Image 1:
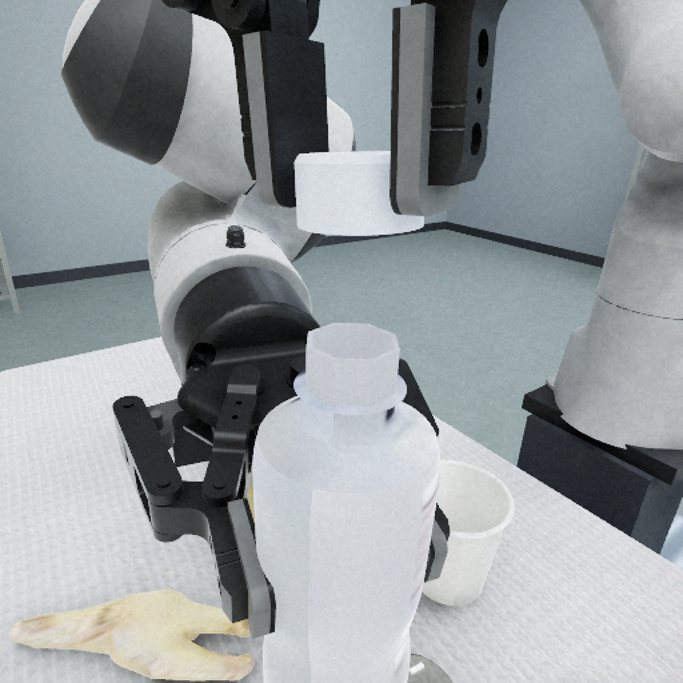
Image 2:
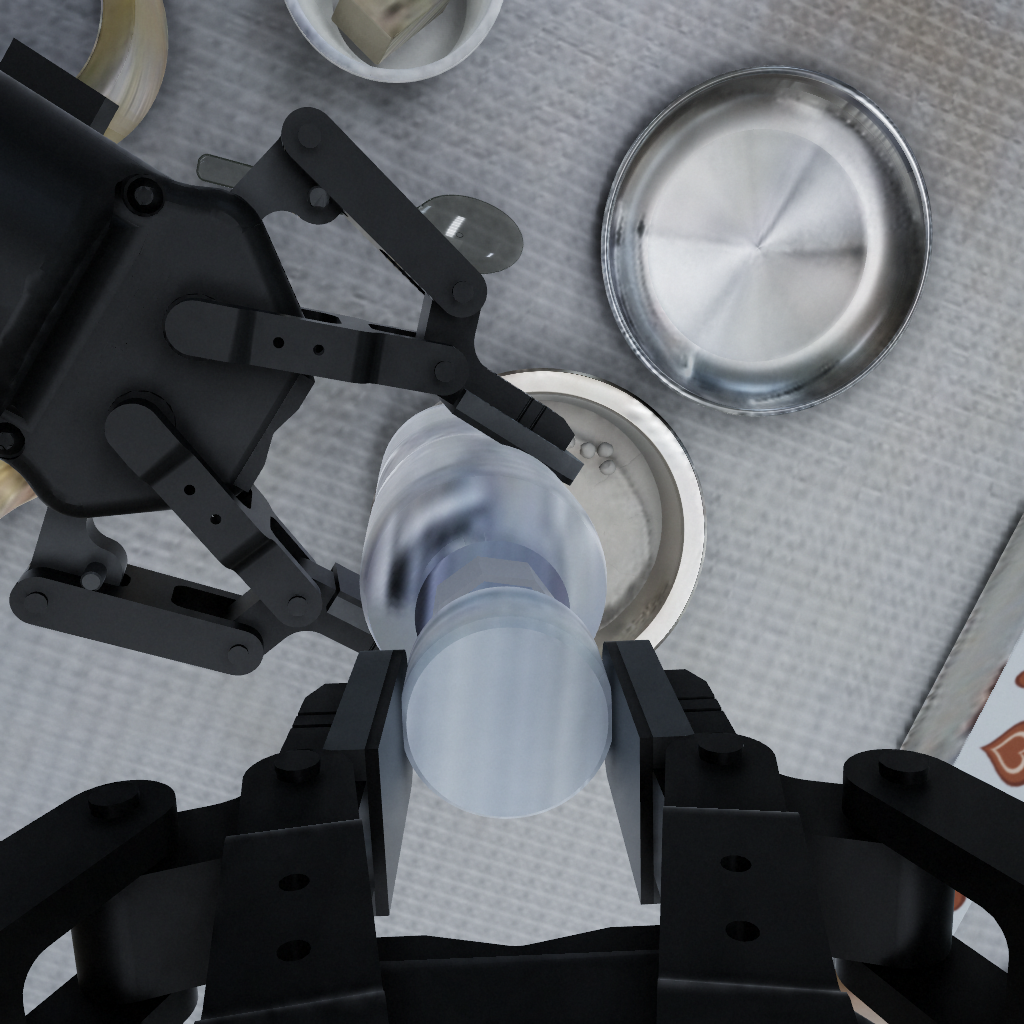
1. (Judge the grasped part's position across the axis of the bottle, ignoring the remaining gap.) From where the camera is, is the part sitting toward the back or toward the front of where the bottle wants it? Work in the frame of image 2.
front
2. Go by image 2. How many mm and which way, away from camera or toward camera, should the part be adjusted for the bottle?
3.4 mm away from the camera.
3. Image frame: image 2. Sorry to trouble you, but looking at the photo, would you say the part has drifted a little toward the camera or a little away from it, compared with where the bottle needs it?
toward
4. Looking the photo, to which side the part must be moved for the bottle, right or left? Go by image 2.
Right
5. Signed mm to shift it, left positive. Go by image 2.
-0.6 mm
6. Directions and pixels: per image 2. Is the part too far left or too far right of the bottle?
left
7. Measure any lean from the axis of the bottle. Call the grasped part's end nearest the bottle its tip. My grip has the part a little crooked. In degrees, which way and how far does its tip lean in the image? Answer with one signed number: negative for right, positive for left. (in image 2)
-4°
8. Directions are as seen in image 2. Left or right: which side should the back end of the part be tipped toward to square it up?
Right
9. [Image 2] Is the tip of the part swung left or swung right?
It's swung right.
